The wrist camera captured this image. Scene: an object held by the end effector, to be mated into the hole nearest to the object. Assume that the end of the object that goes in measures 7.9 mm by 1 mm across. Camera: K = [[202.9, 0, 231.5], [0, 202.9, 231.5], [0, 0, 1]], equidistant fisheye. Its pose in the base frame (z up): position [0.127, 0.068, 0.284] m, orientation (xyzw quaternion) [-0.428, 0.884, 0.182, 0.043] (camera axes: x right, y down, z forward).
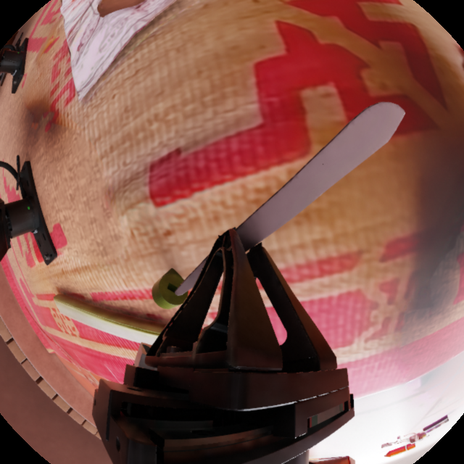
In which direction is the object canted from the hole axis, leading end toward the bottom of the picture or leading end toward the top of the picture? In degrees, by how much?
Down, 5°

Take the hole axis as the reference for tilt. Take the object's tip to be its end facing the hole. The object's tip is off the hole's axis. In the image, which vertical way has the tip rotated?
Down

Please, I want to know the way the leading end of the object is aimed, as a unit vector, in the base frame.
[-0.07, 0.98, -0.17]

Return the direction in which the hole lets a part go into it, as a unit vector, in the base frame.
[0.00, 0.97, -0.24]

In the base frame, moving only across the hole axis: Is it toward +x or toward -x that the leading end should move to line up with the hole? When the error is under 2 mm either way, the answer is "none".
+x

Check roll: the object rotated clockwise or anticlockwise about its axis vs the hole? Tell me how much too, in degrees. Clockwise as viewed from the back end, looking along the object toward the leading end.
Hard to tell from this view: somewhere between 20° clockwise and 12° anticlockwise. I'd look again from closer, or from another side.

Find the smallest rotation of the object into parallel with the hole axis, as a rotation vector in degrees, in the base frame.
[-4, -1, -4]

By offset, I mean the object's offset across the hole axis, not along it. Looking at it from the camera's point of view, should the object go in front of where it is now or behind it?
behind

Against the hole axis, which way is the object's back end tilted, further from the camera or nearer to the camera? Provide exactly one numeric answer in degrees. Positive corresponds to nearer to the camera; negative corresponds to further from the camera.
-3

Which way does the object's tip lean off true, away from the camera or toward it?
Toward
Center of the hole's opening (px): (174, 289)
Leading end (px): (176, 294)
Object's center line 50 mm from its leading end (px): (210, 267)
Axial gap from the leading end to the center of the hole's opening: 2 mm
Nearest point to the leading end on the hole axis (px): (175, 288)
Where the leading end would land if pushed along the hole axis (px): (175, 295)
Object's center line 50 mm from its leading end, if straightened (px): (212, 274)
